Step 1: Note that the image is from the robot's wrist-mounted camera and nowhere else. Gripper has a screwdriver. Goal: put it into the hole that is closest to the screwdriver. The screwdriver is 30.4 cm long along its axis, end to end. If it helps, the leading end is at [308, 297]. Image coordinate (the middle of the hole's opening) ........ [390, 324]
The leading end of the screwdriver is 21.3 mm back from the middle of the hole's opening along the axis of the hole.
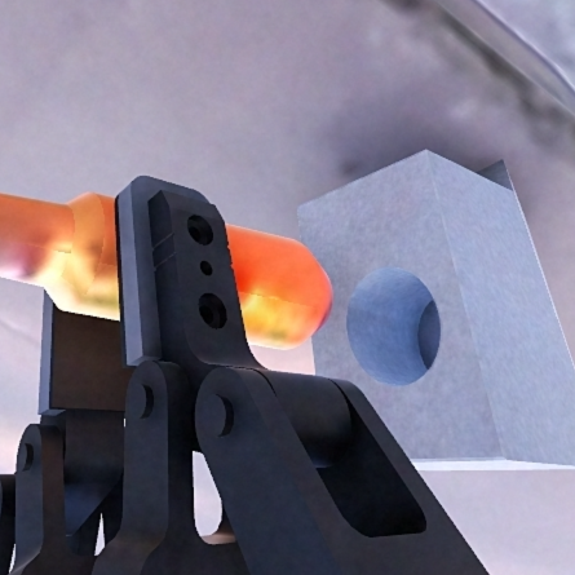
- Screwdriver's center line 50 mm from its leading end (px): [160, 264]
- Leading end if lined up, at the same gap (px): [338, 311]
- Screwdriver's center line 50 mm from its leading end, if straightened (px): [160, 260]
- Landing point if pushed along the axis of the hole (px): [359, 310]
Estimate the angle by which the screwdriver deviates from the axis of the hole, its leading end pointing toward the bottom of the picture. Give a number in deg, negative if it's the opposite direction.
-1
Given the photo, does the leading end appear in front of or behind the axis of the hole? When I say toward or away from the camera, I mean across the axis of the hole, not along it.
Behind
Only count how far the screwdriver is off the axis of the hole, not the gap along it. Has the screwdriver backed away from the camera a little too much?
Yes
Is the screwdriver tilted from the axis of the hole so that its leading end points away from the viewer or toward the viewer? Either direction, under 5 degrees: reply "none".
none
